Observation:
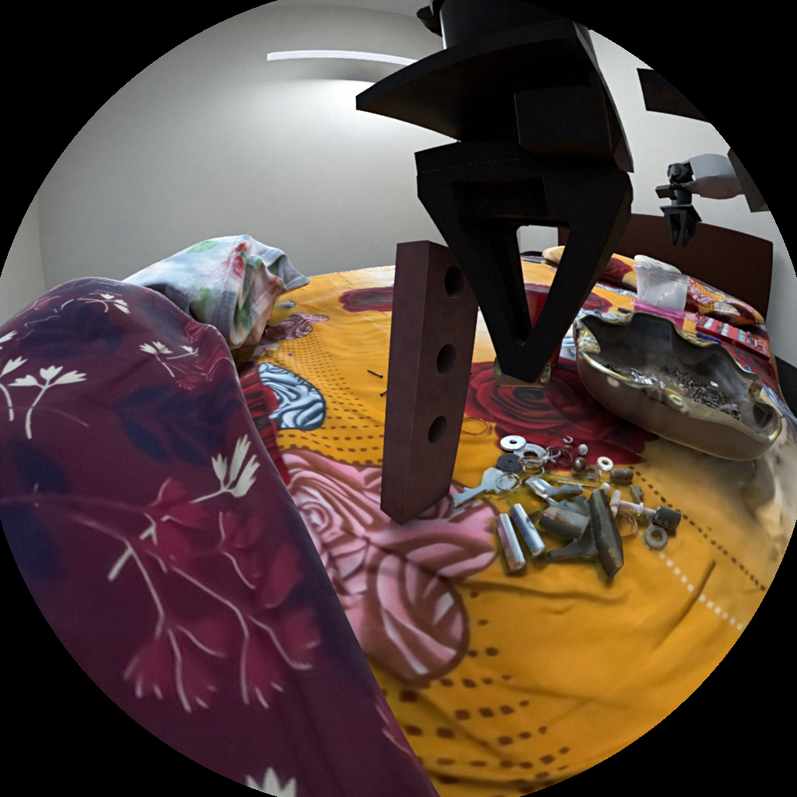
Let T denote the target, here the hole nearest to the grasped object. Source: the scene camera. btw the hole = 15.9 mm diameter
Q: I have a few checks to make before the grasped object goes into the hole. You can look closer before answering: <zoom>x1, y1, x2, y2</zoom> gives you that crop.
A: <zoom>420, 300, 530, 410</zoom>
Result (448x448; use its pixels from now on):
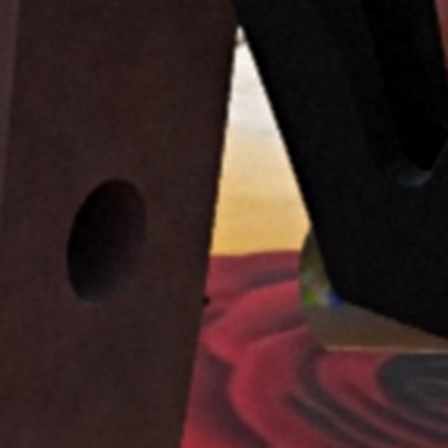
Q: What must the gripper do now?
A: Swing the grasped object's tail end 14° toward the bottom of the picture and 7° away from the viewer, pivoting on its leading end. Move the grasped object 2.6 mm toward the bottom of the picture and 0.7 mm away from the viewer. Then guide it straight in.
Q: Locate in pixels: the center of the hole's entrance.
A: (108, 242)
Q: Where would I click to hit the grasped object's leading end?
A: (333, 280)
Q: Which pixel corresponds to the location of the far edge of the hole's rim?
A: (143, 251)
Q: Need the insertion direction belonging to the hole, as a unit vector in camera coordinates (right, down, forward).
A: [-0.69, -0.29, 0.66]
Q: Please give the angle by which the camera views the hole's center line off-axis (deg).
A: 55
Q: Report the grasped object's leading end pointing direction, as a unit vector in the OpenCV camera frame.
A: [-0.64, -0.05, 0.76]
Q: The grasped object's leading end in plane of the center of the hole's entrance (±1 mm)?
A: no
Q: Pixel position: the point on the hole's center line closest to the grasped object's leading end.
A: (329, 304)
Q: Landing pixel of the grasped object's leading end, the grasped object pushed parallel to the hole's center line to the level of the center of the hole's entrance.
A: (110, 221)
